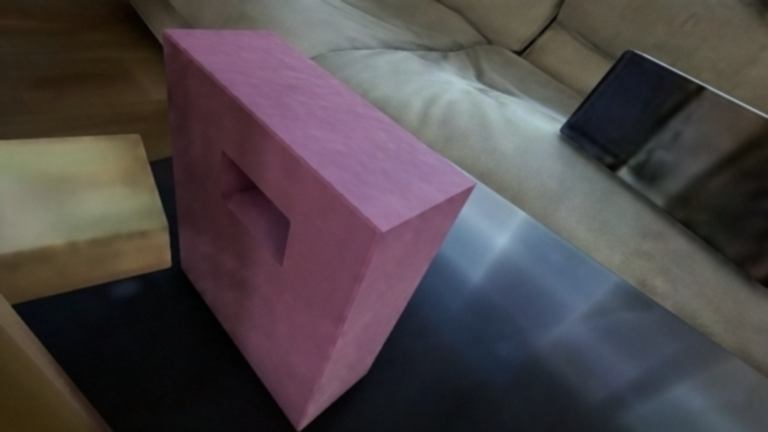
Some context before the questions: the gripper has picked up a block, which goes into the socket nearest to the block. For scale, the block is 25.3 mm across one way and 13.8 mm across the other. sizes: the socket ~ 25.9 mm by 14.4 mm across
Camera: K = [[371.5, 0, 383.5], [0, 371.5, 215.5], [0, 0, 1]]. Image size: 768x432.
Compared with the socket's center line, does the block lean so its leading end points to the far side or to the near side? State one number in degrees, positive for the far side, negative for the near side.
-8.5
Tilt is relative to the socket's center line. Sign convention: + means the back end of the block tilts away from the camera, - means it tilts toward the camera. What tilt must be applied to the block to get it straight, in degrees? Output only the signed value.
-8.5
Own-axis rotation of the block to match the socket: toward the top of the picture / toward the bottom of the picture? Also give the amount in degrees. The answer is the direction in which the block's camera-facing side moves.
6.3° up
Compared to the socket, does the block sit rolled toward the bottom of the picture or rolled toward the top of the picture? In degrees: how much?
6.3° down
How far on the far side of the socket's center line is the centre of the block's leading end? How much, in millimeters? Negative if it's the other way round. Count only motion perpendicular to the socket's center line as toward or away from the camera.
7.5
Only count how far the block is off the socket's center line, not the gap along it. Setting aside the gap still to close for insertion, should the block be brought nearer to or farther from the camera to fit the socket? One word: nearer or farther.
nearer
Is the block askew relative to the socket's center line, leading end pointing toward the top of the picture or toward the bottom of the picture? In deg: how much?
8.6° down
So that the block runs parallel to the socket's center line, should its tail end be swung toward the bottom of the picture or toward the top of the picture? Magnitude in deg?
8.6° down
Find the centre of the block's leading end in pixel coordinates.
(155, 199)
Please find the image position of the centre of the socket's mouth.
(251, 207)
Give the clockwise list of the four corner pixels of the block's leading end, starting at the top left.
(139, 132), (169, 225), (172, 268), (145, 179)
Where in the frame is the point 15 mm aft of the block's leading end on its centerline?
(59, 212)
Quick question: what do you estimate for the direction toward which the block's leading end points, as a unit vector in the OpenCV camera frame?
[0.79, -0.18, 0.58]
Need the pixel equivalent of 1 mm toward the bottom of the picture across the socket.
4.6
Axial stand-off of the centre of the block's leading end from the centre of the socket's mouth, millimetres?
15.1 mm
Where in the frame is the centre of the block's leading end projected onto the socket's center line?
(180, 231)
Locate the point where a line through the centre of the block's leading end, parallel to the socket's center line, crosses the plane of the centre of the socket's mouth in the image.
(226, 180)
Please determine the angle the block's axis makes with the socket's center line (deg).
12.1
